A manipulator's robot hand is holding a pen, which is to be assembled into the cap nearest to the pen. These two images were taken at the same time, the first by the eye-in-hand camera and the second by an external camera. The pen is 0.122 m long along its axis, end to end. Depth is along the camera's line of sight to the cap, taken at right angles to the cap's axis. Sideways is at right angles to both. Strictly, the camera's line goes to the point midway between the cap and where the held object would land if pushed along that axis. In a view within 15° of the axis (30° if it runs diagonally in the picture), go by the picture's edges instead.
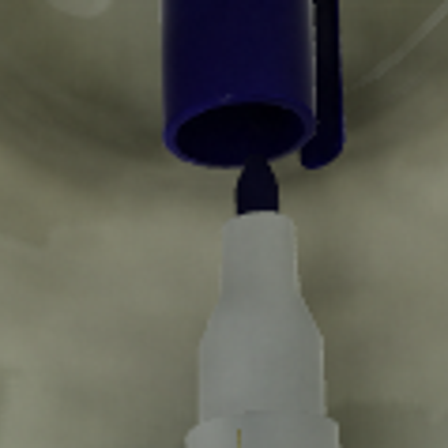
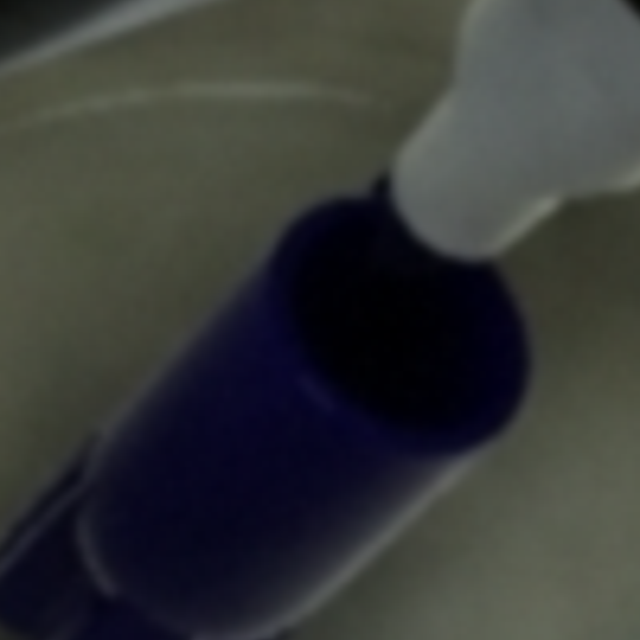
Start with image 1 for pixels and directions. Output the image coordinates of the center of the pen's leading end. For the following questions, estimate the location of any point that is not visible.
(256, 154)
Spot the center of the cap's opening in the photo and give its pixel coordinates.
(239, 134)
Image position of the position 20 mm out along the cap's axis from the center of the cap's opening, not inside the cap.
(244, 327)
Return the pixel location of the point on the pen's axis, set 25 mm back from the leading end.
(261, 399)
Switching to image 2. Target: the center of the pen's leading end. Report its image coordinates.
(385, 266)
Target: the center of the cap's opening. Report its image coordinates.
(402, 322)
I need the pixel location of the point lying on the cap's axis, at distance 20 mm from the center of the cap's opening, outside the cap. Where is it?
(587, 137)
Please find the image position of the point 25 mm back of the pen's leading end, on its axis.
(621, 28)
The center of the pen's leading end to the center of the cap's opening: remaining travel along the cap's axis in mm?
3.2 mm
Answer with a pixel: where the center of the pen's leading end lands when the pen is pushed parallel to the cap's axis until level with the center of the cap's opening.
(357, 295)
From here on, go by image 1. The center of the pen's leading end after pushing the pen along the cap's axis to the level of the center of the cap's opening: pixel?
(255, 122)
